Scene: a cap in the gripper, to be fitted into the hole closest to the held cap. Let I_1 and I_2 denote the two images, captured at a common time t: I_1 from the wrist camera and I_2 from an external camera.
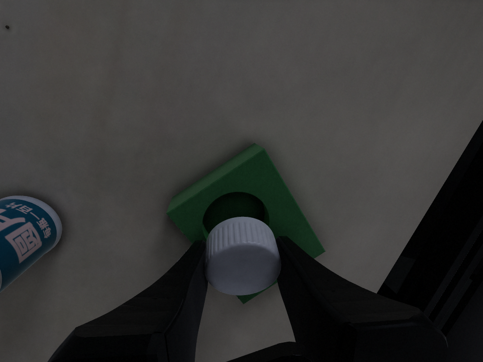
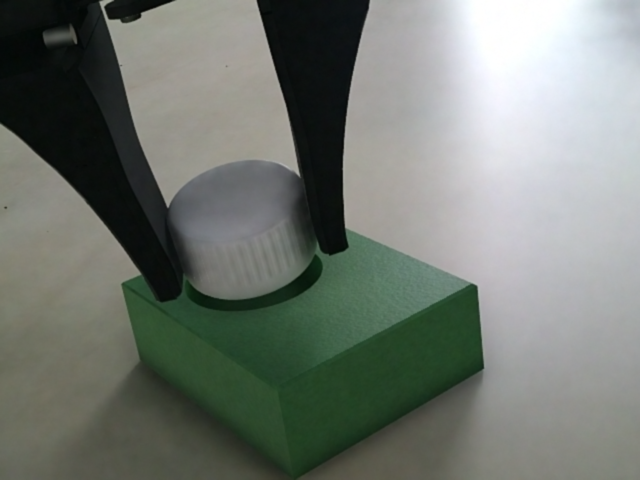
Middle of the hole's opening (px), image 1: [236, 223]
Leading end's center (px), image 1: [240, 243]
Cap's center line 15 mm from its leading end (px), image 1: [243, 266]
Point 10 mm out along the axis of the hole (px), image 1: [239, 232]
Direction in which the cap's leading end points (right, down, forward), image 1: [-0.08, -0.48, 0.87]
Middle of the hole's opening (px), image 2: [253, 275]
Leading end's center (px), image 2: [250, 253]
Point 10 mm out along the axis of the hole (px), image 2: [247, 242]
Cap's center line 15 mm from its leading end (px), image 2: [236, 208]
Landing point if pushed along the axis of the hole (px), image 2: [256, 286]
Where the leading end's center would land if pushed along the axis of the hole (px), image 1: [237, 234]
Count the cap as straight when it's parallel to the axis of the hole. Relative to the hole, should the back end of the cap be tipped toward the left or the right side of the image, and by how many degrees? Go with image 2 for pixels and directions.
Toward the right side, 5.1 degrees
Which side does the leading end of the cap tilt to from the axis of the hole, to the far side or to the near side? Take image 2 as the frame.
Far side
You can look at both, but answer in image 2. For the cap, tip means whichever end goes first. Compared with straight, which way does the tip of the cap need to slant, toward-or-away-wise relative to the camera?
Toward the camera
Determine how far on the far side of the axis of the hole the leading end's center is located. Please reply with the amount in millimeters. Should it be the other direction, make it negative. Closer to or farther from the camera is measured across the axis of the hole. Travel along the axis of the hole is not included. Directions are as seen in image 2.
-6
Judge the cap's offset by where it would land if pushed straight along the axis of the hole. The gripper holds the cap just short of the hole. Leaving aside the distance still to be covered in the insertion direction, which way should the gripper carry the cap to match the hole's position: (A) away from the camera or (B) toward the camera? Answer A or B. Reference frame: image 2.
A
